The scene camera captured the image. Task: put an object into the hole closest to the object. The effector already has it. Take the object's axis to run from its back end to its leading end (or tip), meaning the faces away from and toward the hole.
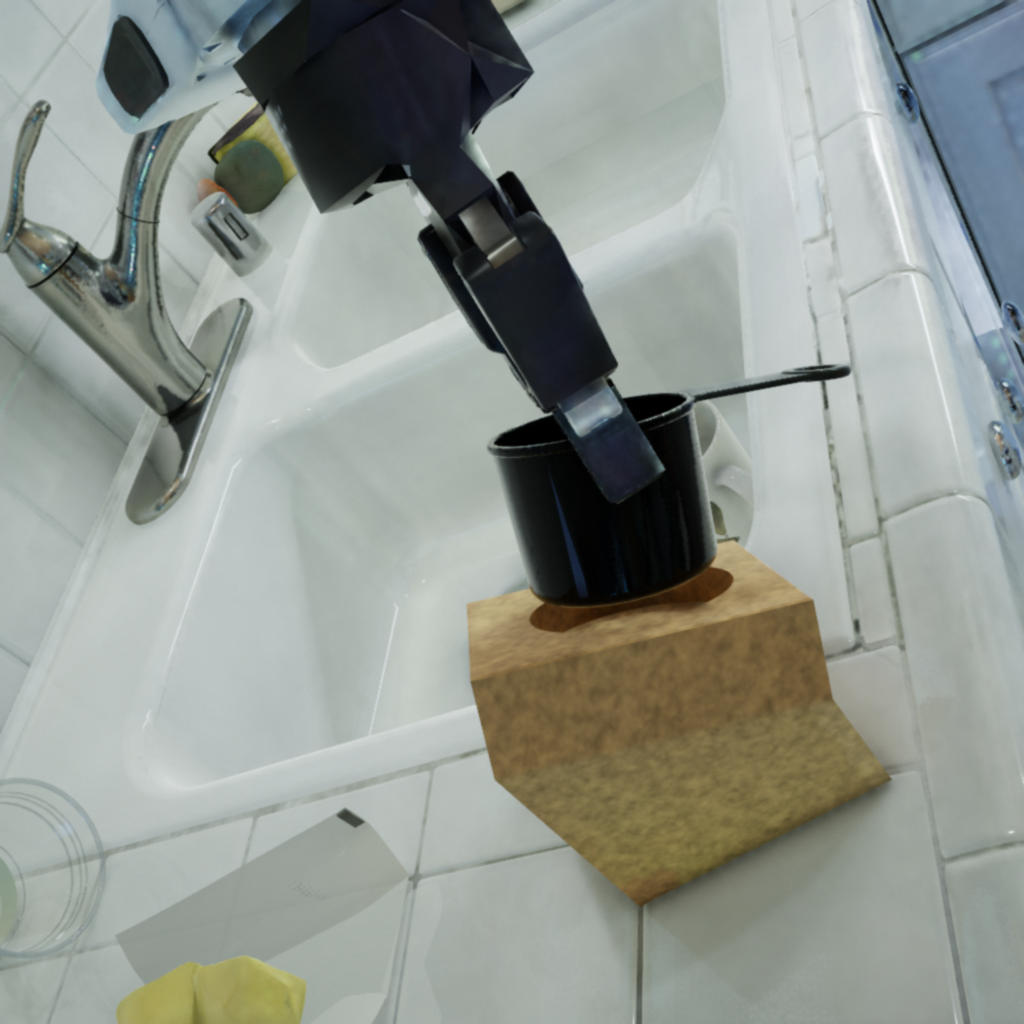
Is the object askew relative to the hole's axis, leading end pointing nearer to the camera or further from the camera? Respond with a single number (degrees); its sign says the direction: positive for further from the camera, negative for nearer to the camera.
3
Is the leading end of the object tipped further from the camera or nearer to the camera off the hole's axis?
Further
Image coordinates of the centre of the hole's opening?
[630, 597]
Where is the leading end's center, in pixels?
[625, 577]
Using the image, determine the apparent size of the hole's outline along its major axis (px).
208 px
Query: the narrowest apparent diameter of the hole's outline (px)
51 px
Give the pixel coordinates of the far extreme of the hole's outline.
[625, 574]
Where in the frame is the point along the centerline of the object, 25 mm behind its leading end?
[610, 513]
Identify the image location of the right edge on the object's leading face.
[714, 557]
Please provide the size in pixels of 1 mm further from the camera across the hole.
0.7
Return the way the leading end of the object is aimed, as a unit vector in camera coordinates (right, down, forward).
[0.23, 0.95, 0.21]
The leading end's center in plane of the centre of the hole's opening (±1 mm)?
No
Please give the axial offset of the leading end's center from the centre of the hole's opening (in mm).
8 mm
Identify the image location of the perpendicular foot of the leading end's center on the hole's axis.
[625, 577]
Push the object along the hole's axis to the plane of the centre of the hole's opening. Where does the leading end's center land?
[629, 597]
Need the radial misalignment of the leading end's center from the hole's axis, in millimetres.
1 mm
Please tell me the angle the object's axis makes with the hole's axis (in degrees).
3°
